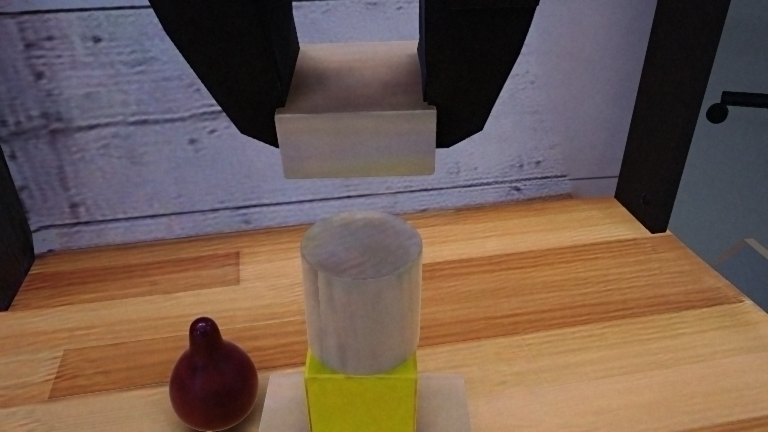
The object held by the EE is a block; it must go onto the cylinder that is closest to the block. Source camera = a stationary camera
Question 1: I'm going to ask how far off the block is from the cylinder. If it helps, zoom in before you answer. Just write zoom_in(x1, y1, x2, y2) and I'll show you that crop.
zoom_in(190, 0, 530, 340)
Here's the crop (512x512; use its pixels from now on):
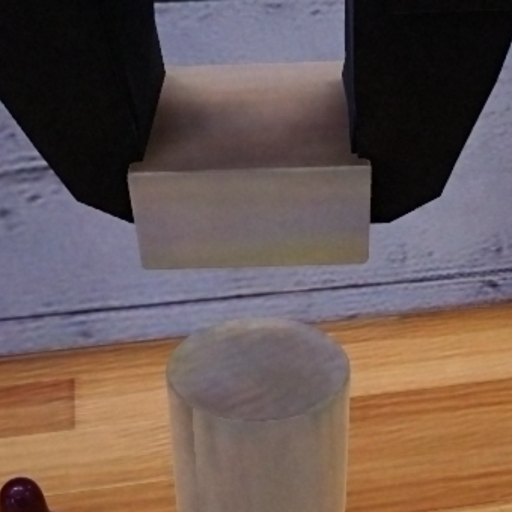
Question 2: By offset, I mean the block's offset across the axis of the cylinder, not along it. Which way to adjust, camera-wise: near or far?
Far.
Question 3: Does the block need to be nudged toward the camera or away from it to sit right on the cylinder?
Away from it
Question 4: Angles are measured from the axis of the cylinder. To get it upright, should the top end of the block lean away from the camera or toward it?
away
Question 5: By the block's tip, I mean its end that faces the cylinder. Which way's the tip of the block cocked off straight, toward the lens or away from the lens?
Away
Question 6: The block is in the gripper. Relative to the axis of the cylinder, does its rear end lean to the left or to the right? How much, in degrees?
2° left
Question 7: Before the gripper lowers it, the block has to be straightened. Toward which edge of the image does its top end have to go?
Right
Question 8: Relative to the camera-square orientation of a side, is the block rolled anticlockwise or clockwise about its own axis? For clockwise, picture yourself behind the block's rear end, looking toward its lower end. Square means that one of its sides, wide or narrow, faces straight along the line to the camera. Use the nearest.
clockwise
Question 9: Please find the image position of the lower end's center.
(257, 206)
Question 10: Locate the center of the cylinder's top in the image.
(258, 363)
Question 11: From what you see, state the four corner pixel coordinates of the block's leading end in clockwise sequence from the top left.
(164, 156), (356, 150), (369, 265), (141, 272)
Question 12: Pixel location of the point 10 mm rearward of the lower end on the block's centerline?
(253, 143)
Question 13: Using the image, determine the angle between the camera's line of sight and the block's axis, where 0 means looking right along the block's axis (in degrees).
57
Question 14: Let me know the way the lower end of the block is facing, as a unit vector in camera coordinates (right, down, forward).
[0.03, 0.77, 0.64]
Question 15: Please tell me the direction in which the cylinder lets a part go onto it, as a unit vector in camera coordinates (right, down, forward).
[0.00, 0.85, 0.52]
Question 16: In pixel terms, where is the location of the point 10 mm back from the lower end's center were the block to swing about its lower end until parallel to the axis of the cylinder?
(256, 138)
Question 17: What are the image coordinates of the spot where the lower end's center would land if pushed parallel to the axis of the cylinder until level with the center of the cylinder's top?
(261, 370)
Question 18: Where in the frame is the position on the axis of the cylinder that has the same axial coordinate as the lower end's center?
(254, 200)
